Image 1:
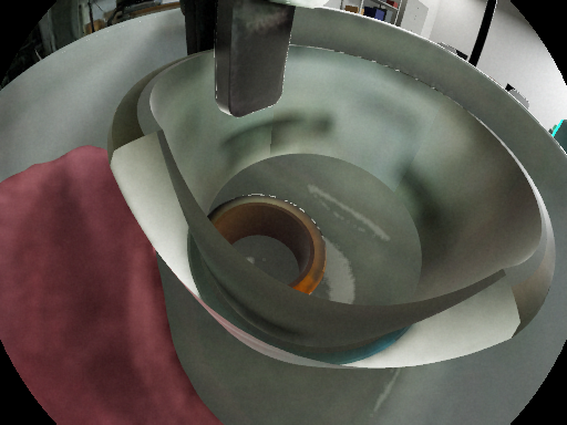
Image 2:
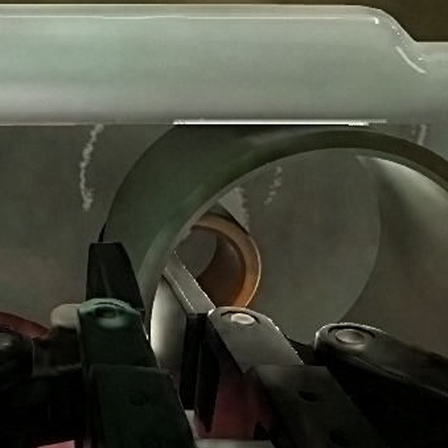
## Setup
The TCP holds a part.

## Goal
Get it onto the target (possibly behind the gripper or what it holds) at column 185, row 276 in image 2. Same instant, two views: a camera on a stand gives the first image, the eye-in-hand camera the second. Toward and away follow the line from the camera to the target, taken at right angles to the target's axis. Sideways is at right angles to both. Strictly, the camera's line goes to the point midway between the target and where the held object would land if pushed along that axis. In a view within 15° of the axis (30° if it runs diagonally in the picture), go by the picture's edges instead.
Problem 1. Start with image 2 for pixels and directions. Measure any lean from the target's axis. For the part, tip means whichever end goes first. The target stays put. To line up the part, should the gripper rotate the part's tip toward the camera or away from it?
Rotate the tip 3° toward the camera.
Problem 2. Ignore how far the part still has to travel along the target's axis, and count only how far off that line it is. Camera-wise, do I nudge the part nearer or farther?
farther
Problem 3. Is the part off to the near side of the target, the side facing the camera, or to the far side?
near
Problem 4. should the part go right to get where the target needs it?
no
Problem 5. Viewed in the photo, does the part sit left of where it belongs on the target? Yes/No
No
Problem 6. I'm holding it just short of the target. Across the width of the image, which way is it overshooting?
To the right.
